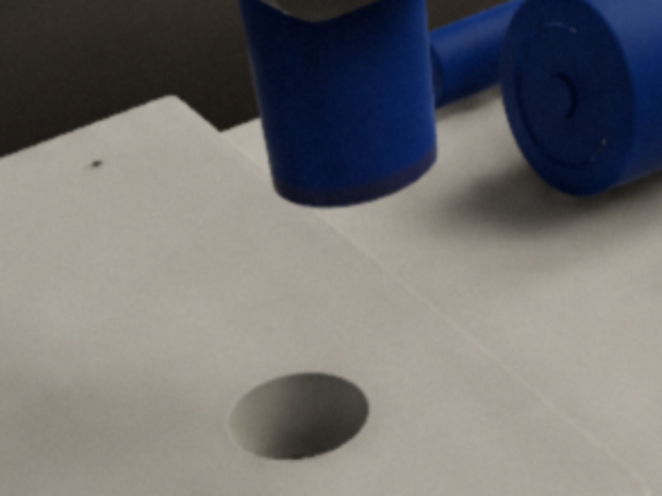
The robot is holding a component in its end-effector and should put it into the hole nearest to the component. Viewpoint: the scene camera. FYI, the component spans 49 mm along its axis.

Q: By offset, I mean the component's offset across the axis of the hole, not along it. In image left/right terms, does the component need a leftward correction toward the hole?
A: Yes

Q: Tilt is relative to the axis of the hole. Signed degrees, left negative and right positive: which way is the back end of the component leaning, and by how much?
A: -2°
